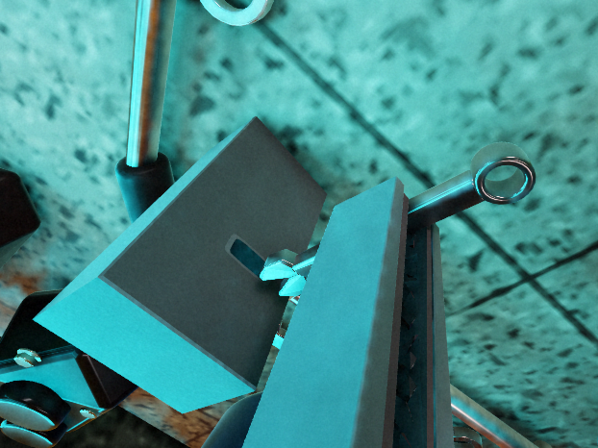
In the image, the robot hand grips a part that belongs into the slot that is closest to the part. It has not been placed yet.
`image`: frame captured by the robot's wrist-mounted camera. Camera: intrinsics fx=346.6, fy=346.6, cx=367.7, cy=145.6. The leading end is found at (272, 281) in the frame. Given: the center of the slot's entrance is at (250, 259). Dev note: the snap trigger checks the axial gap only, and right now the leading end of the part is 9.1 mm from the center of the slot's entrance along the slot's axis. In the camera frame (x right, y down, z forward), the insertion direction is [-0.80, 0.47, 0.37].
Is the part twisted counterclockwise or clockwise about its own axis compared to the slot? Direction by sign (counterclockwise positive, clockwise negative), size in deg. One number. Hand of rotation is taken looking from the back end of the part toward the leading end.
1

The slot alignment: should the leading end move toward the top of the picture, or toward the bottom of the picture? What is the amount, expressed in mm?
Up, 9 mm

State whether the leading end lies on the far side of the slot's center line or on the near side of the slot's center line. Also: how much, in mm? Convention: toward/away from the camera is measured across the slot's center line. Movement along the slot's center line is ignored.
Near side, 4 mm

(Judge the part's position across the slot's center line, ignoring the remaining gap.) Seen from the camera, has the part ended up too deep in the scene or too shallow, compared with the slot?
Too shallow

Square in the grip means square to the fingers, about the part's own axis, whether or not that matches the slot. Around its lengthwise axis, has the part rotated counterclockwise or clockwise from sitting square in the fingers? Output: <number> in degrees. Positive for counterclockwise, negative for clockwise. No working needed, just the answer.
-1

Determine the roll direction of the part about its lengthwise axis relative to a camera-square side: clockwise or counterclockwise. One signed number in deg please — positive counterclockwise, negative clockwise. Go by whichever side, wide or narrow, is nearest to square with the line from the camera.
36

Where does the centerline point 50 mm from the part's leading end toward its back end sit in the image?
(412, 215)

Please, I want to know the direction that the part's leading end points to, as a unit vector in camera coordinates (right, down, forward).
[-0.80, 0.47, 0.37]

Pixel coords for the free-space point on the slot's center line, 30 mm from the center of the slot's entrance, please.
(319, 223)

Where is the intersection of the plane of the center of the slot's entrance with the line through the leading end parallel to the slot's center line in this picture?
(251, 290)

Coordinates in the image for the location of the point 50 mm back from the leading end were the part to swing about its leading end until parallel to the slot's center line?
(412, 215)

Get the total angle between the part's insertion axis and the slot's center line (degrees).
0°
